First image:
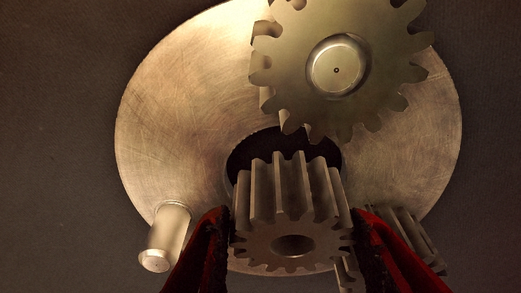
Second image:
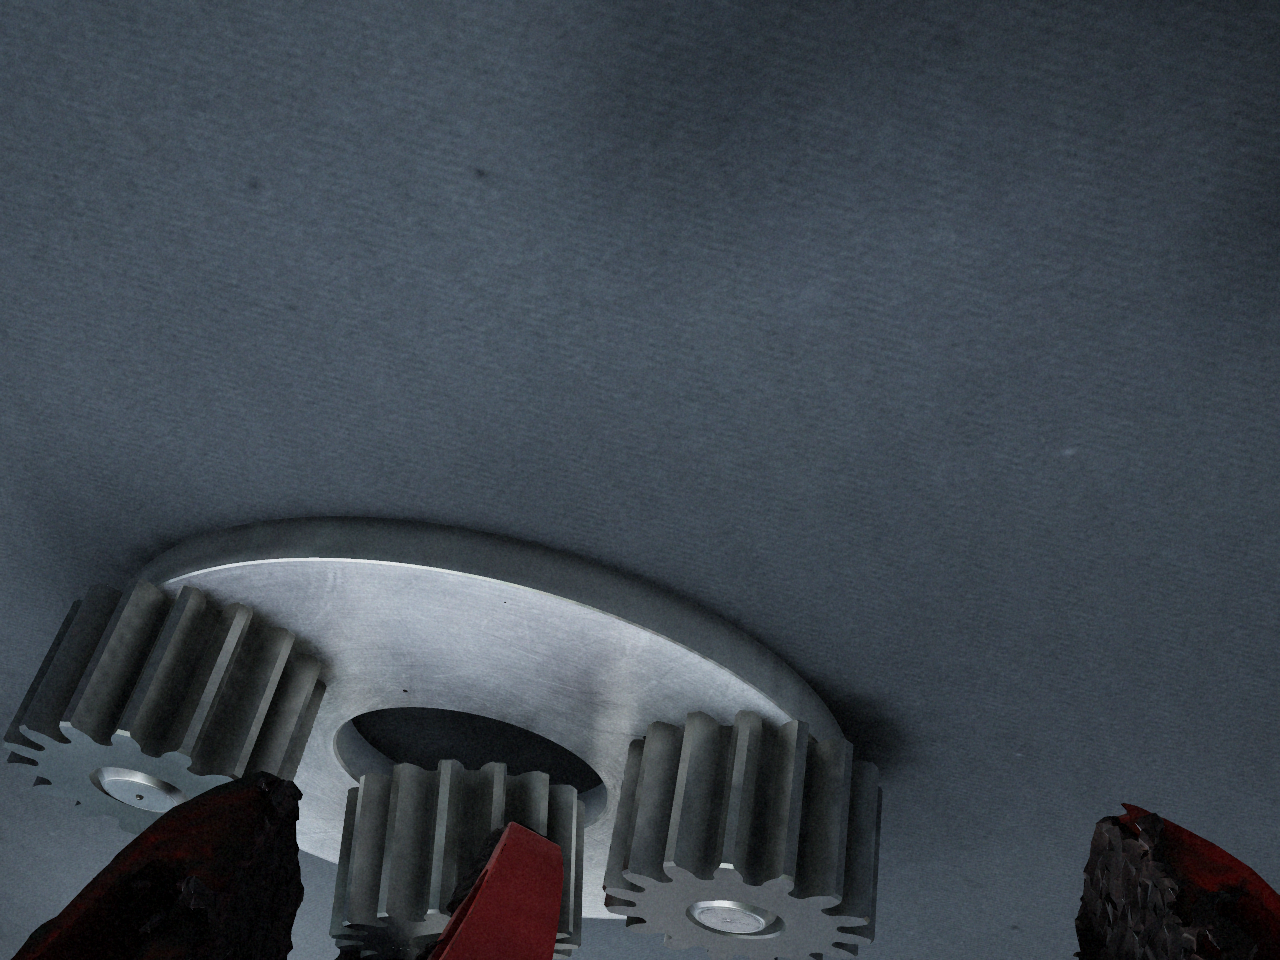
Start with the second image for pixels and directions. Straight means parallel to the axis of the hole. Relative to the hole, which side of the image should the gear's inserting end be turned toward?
Right
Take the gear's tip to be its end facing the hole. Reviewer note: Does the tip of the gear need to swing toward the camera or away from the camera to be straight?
The tip needs to swing 3° away from the camera.
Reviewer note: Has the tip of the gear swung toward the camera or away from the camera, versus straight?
The tip has swung 3° toward the camera.
